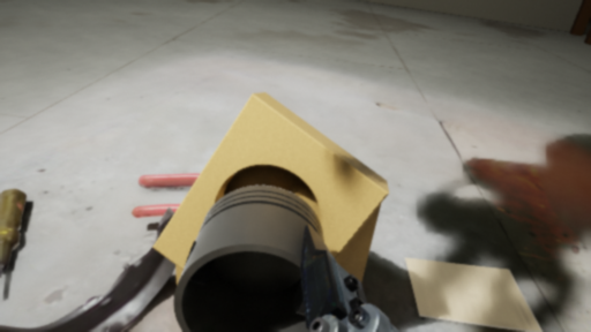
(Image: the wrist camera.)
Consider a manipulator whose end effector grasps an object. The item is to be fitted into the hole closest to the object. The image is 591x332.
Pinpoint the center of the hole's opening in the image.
(266, 218)
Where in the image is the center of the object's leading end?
(262, 239)
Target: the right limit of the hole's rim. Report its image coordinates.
(321, 221)
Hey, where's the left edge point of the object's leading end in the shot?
(202, 240)
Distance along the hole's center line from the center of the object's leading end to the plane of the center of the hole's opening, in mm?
25.9 mm
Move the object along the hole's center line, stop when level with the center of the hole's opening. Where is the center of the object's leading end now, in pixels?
(274, 222)
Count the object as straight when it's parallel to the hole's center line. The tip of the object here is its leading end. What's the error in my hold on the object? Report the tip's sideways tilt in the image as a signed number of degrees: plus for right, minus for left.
-9°
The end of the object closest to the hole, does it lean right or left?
It leans left.
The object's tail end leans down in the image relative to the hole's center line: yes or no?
Yes
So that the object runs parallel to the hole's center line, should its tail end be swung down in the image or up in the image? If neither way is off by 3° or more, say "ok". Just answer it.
Up
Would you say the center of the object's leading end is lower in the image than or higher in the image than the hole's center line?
Lower
